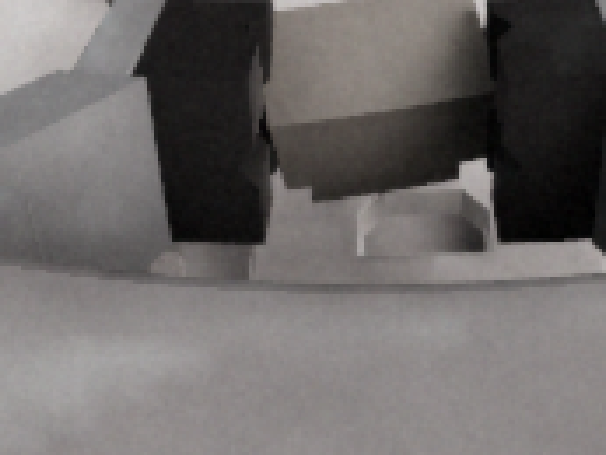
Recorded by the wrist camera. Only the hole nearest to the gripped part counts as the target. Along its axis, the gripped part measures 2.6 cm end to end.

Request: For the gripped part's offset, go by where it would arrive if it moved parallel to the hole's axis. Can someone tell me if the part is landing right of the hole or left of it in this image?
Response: It's landing left of it.
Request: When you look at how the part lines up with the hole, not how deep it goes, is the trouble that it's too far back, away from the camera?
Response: No
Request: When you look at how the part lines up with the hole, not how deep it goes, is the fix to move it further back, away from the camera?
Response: Yes
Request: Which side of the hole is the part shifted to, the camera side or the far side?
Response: The camera side, 2.9 mm.
